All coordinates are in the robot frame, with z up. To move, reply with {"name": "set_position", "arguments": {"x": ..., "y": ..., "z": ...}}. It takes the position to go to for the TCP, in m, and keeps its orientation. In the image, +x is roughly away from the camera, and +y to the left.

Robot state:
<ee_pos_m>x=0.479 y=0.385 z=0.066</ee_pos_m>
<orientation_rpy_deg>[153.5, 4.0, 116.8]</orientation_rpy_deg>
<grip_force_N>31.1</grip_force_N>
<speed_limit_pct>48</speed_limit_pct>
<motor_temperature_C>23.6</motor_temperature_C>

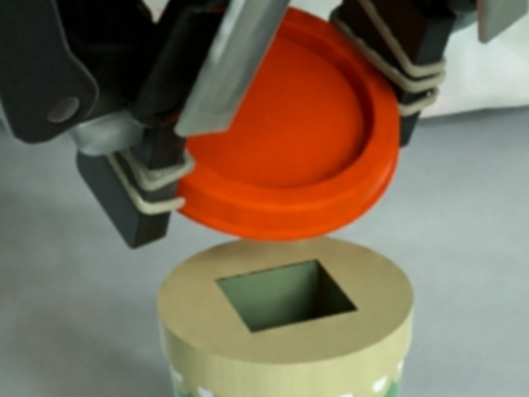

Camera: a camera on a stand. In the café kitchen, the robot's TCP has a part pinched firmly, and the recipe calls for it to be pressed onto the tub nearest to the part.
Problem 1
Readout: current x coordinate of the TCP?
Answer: 0.479
